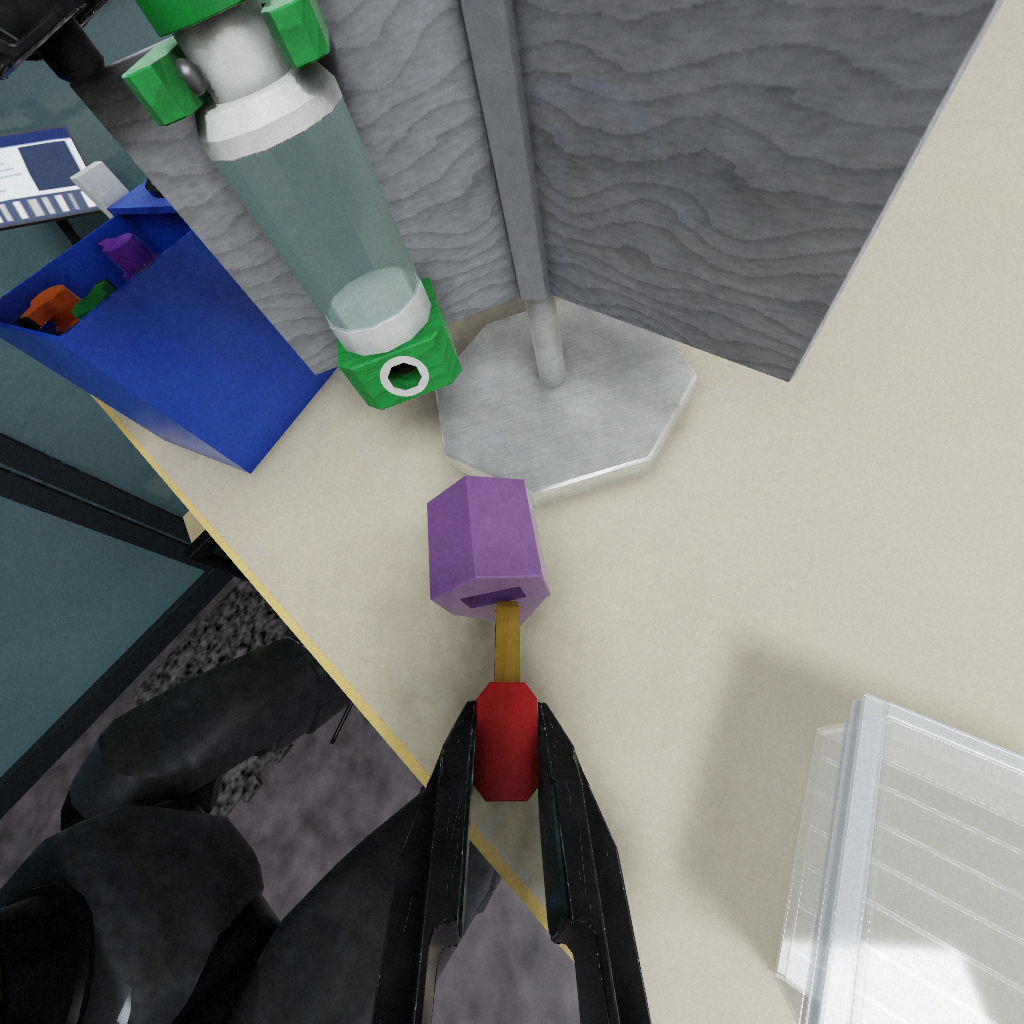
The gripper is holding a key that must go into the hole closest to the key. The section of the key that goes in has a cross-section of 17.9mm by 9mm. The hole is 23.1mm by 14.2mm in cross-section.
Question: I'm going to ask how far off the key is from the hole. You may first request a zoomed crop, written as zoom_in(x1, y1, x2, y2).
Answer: zoom_in(370, 530, 650, 810)
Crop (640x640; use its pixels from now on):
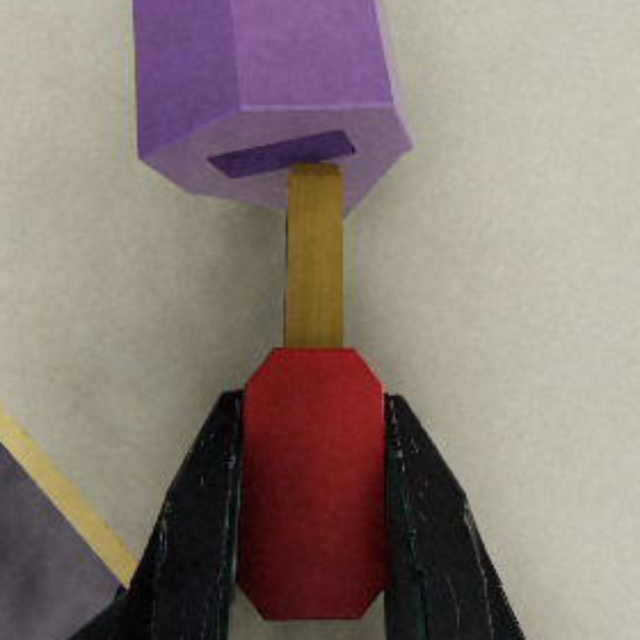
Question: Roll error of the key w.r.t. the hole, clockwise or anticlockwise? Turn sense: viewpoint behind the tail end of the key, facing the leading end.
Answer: clockwise
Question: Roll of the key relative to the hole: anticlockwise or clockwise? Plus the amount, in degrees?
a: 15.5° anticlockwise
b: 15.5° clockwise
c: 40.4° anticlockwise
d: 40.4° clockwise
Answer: b
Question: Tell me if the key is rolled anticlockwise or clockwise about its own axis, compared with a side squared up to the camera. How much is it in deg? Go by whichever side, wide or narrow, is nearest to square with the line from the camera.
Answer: 2.4° clockwise
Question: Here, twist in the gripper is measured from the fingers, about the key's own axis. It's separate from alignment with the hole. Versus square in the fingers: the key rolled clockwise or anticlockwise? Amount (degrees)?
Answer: 0.9° anticlockwise
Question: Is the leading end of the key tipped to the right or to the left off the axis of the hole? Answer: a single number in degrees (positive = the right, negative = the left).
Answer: 8.3
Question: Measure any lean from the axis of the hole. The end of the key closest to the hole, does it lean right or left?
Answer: It leans right.
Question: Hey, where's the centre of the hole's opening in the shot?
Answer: [283, 155]
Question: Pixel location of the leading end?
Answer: [314, 163]
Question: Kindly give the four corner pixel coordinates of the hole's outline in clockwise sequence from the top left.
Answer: [203, 157], [342, 128], [358, 153], [230, 179]
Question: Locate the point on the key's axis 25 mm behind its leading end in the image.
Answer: [313, 325]
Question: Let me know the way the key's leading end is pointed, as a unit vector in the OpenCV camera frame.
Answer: [0.00, -0.87, 0.50]
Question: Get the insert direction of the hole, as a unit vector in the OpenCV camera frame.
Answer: [-0.14, -0.85, 0.50]
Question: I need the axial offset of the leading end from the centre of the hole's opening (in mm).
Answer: 2.2
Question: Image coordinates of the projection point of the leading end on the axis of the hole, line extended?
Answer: [285, 168]
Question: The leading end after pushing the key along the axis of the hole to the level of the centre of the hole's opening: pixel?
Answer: [312, 150]
